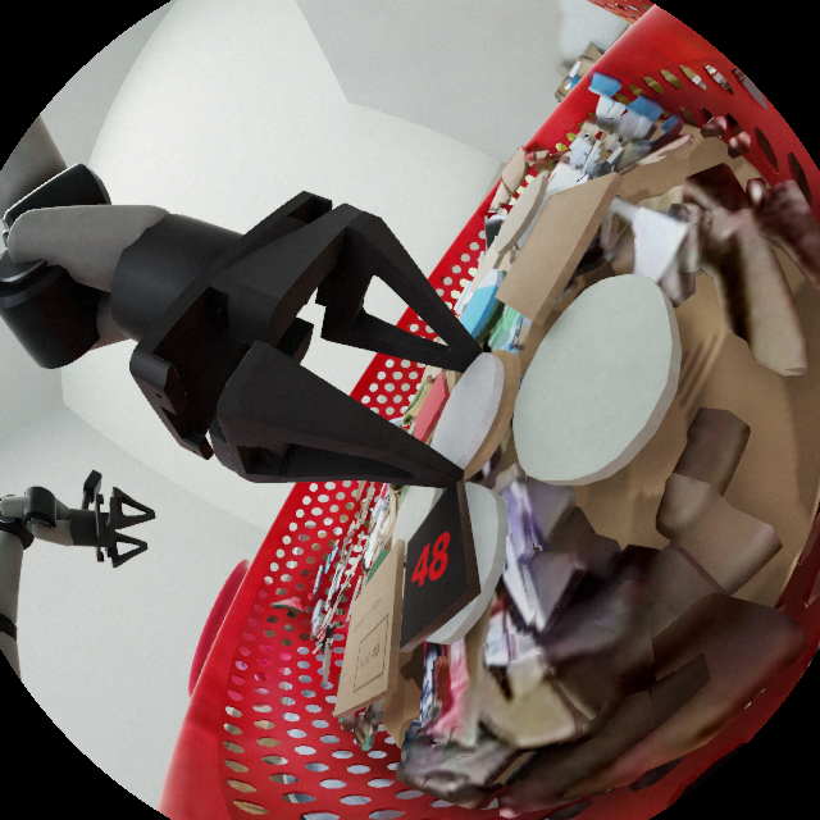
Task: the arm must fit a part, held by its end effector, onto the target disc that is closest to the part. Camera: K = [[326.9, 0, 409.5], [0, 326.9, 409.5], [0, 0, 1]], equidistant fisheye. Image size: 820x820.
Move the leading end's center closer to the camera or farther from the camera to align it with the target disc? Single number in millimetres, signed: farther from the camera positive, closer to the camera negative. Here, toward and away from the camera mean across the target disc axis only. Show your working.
Leading end at (467,415), target disc at (472,412)
Gap along the axis ≈ 2.2 mm
Pushed straight on, it lands at (472,417)
Its miss has a component of 2.0 px closer to the camera
Scale that way ≈ 0.8 px/mm
Offset = 2.0 / 0.8 = 2.5 mm
So: 2.5

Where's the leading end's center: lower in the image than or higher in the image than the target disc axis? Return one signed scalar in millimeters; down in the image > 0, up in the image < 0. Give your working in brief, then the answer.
Leading end at (467,415), target disc at (472,412)
Gap along the axis ≈ 2.2 mm
Pushed straight on, it lands at (472,417)
Its miss has a component of 5.6 px down in the image
Scale that way ≈ 2.46 px/mm
Offset = 5.6 / 2.46 = 2.3 mm
So: 2.3

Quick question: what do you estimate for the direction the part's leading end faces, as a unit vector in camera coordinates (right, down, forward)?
[0.90, 0.41, 0.15]
